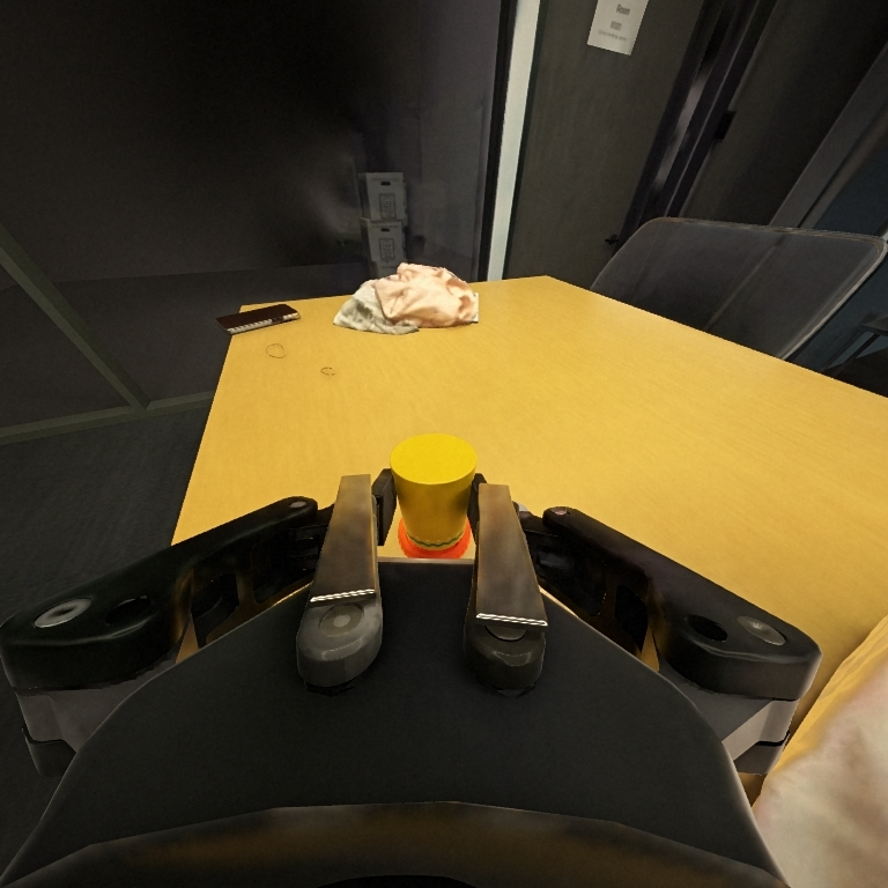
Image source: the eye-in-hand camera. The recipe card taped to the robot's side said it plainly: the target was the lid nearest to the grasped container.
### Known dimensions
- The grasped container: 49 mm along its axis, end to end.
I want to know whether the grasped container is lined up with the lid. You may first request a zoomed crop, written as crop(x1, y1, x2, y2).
crop(360, 440, 590, 670)
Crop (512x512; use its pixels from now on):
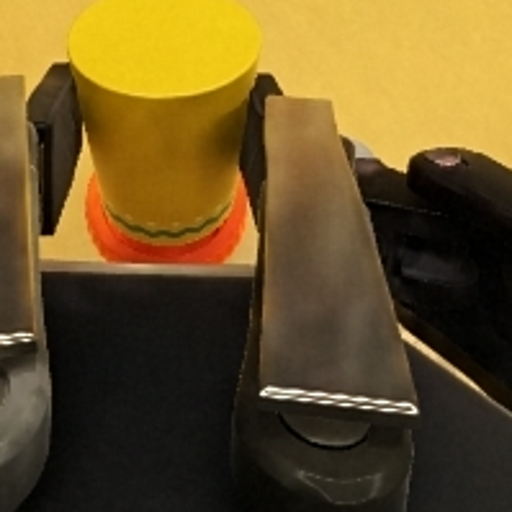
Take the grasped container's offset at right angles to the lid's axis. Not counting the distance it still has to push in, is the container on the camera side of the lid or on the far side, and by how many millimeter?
On the camera side, 13.2 mm.
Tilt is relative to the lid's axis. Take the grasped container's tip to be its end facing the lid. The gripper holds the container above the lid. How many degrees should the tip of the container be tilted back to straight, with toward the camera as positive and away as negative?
-11°
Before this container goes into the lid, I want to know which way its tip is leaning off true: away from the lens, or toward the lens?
Toward the lens
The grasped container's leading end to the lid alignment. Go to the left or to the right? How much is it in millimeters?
left, 0.4 mm
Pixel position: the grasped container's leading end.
(168, 189)
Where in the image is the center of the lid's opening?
(166, 191)
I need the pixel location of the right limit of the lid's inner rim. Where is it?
(231, 190)
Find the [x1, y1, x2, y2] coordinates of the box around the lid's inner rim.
[102, 137, 231, 255]
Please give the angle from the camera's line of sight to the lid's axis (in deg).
30 deg
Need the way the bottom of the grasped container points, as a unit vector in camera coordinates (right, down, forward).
[0.00, 0.84, 0.54]
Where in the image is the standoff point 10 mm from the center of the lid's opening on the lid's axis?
(166, 173)
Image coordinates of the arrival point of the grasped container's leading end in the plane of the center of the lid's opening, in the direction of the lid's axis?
(168, 233)
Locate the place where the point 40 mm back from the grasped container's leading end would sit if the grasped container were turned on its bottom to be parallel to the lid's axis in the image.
(167, 90)
